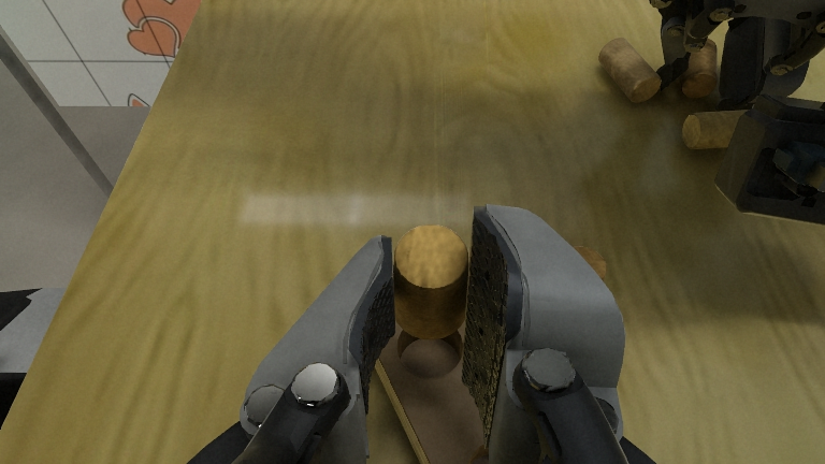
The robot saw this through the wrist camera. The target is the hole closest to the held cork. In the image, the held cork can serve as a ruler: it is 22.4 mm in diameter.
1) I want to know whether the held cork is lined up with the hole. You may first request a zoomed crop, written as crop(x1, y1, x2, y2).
crop(320, 110, 590, 380)
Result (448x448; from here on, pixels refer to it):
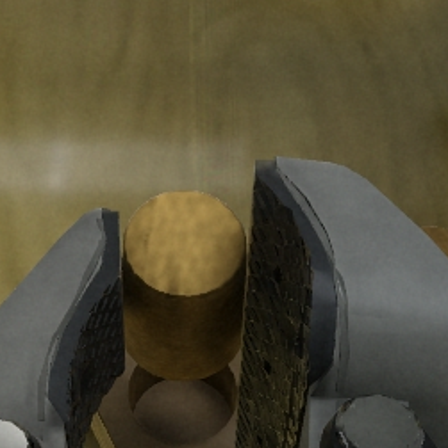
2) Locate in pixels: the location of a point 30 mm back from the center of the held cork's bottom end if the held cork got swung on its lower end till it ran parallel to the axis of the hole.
(183, 222)
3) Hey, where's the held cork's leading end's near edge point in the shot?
(181, 382)
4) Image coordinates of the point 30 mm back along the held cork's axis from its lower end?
(184, 241)
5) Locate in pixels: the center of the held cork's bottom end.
(182, 320)
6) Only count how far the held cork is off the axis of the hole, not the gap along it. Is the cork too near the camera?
Yes
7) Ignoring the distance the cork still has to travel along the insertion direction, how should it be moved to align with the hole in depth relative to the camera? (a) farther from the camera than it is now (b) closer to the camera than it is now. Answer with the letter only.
a
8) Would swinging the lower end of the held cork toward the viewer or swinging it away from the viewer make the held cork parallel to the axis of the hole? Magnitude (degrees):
toward, 6.3°
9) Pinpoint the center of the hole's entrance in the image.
(182, 391)
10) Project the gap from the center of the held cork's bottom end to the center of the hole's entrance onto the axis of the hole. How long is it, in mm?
38 mm
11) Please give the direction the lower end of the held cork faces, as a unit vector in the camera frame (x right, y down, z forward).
[0.02, 0.50, 0.86]
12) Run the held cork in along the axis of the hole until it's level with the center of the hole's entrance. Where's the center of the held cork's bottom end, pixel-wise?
(181, 407)
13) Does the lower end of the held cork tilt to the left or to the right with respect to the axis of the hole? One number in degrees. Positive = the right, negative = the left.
-0.4
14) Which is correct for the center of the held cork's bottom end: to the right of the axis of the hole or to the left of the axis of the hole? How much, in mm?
0 mm
